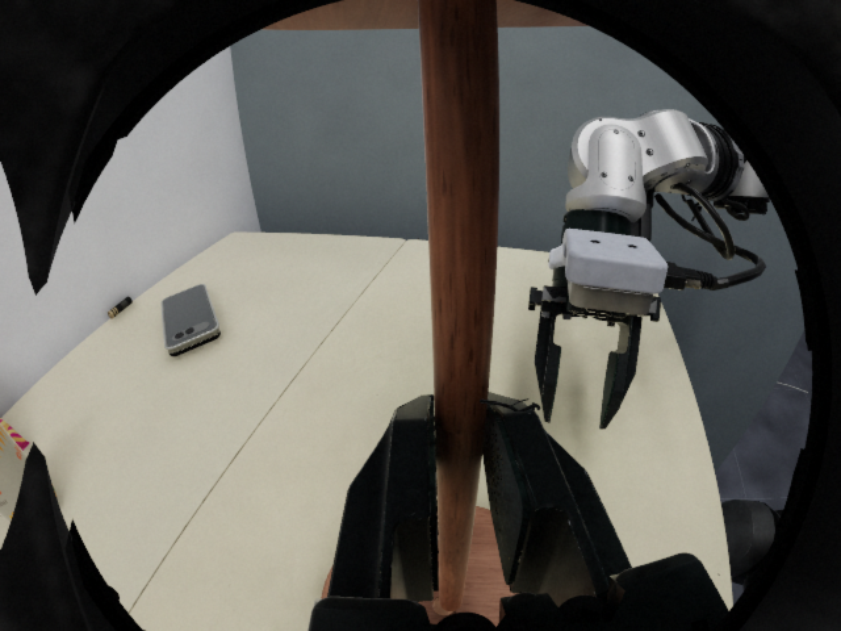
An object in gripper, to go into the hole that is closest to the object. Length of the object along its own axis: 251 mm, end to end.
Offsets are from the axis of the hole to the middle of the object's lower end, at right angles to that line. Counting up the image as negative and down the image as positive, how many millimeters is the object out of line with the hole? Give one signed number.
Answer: +2 mm

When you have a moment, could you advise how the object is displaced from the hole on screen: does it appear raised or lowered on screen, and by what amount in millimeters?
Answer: Lowered, 2 mm

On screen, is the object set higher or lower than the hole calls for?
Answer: lower

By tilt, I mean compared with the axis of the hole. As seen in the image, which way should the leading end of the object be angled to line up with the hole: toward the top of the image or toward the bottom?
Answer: top

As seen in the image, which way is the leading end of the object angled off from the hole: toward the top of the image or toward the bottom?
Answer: bottom

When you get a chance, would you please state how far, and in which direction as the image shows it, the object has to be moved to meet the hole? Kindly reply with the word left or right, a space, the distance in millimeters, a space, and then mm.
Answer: left 3 mm

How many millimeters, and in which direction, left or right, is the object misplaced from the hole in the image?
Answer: 3 mm, right
